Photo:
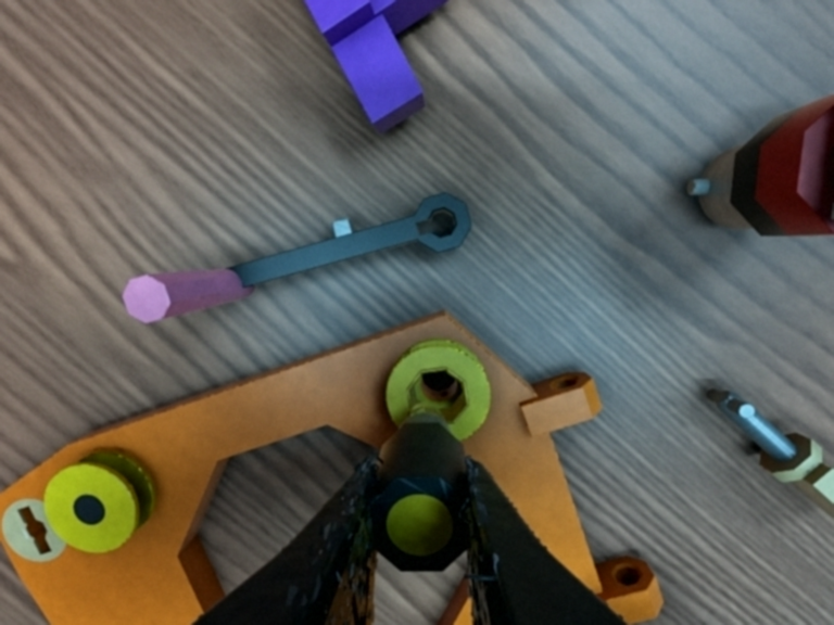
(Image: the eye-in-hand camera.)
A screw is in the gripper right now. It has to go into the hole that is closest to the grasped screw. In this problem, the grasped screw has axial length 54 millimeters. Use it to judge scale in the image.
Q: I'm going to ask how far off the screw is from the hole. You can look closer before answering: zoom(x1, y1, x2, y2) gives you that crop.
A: zoom(320, 320, 520, 520)
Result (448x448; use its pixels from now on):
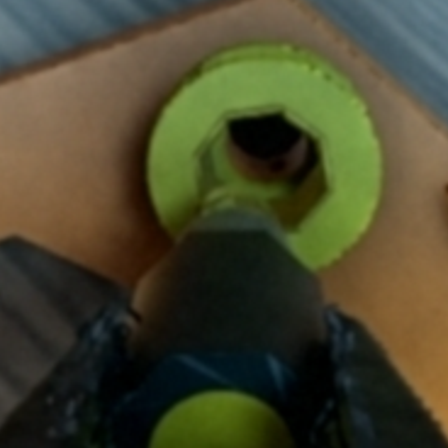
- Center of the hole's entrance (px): x=263, y=173
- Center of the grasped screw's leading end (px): x=235, y=218
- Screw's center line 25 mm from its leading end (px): x=231, y=303
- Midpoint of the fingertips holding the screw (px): x=226, y=368
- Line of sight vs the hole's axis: 20 degrees
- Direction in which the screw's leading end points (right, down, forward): [0.04, -0.15, 0.99]
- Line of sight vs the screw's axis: 22 degrees
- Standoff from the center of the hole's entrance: 4.1 mm
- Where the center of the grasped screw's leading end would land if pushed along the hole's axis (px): x=236, y=208

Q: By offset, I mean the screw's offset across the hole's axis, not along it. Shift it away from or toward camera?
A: Toward

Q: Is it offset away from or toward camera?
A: Away

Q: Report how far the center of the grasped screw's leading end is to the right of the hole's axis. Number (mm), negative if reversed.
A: -3.6

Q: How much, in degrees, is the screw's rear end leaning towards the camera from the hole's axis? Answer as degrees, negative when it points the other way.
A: 0

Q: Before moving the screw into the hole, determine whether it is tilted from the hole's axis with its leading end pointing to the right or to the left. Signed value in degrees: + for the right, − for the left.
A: -1
